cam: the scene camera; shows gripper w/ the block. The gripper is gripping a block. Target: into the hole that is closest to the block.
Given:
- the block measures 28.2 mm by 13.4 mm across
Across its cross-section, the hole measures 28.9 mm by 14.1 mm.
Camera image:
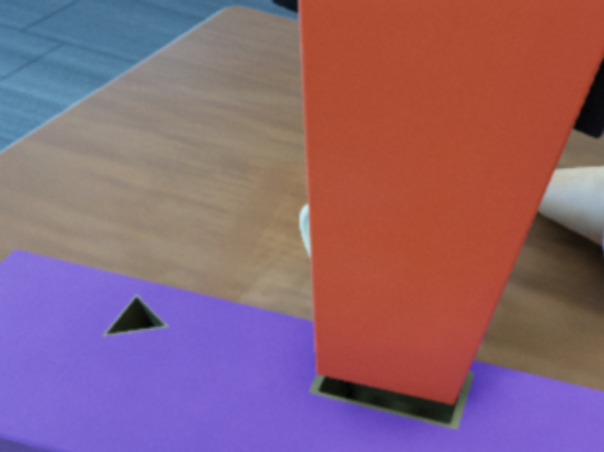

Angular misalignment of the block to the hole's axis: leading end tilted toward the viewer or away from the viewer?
Away

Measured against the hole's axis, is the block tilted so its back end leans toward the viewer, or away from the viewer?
Toward

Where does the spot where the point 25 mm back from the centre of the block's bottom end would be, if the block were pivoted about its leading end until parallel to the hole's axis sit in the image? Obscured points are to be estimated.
(387, 263)

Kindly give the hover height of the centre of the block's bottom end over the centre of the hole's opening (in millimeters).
5.4

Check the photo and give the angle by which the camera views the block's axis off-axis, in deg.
36

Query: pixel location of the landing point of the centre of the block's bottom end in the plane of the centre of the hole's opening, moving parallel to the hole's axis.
(392, 380)

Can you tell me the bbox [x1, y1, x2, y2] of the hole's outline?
[317, 343, 465, 424]

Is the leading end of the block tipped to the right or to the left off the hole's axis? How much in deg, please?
8° left

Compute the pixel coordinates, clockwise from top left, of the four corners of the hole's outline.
(340, 343), (465, 373), (450, 424), (317, 391)

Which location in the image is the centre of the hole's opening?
(393, 382)

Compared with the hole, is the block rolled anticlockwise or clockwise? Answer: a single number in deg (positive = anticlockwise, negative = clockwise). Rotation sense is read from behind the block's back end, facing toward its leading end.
+8

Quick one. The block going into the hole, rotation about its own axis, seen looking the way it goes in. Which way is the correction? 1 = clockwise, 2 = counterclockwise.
1

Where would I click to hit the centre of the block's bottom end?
(391, 364)
